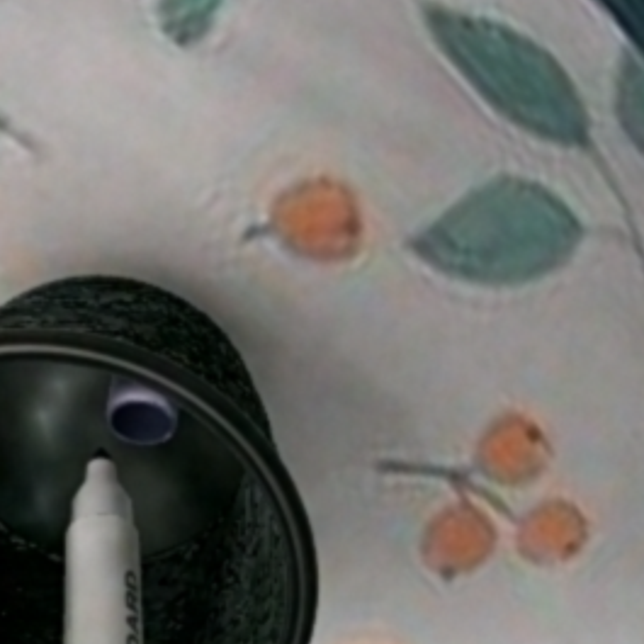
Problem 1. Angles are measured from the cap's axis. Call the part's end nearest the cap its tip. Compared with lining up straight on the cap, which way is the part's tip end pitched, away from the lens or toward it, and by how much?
Away from the lens, 5°
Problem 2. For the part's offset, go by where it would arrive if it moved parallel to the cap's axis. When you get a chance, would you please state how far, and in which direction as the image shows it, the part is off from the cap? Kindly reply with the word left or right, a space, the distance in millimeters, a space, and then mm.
left 8.0 mm
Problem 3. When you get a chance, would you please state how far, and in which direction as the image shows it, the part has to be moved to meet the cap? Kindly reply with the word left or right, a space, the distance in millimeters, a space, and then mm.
right 8.0 mm
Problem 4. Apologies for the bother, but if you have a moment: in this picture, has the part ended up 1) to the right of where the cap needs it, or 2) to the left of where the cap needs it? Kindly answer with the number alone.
2
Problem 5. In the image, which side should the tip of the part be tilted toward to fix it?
Right
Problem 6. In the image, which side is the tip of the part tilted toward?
Left
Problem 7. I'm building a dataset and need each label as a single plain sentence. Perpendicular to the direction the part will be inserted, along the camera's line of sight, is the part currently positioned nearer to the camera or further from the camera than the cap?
It is positioned further from the camera.
